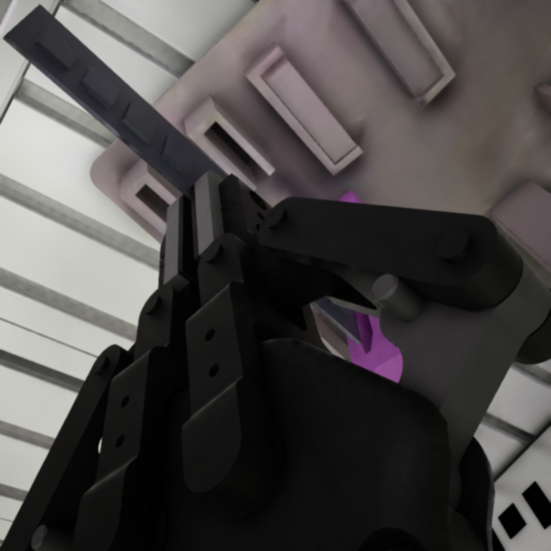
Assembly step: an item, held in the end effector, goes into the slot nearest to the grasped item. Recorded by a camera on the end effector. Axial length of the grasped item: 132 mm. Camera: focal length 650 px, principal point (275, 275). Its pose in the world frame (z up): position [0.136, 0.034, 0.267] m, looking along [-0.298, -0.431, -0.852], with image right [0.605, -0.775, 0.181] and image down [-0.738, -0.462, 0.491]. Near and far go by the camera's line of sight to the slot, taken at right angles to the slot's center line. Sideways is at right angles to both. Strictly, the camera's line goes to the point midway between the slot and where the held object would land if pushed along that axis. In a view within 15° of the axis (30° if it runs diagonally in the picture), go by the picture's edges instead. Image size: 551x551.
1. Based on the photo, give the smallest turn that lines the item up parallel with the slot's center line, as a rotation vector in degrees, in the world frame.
[2, 0, -3]
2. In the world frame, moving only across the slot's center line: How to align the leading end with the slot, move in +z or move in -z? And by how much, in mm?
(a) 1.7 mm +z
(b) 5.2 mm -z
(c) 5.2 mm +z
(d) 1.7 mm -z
d
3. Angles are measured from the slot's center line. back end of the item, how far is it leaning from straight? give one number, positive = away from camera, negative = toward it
+2.5°
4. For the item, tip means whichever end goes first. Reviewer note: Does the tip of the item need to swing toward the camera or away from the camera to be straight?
The tip needs to swing 2.5° away from the camera.
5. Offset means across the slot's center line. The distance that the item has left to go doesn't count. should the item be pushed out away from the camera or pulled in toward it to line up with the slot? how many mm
pushed out away from the camera, 1.6 mm
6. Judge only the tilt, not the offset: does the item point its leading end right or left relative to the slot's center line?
Right
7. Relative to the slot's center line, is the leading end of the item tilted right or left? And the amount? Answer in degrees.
3.0 degrees right
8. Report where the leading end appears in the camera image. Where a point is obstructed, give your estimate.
(354, 315)
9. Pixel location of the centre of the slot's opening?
(362, 320)
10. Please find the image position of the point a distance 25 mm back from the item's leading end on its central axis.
(306, 272)
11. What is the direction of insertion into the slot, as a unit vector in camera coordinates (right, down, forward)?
[0.63, 0.61, 0.48]
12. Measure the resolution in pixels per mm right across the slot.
2.9
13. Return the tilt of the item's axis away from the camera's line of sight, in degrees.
56.2
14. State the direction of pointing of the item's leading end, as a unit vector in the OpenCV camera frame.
[0.68, 0.59, 0.44]
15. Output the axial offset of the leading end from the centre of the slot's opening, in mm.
5.1
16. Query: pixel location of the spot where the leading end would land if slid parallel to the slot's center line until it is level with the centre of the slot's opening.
(362, 323)
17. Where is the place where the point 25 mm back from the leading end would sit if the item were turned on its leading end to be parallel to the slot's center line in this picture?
(310, 270)
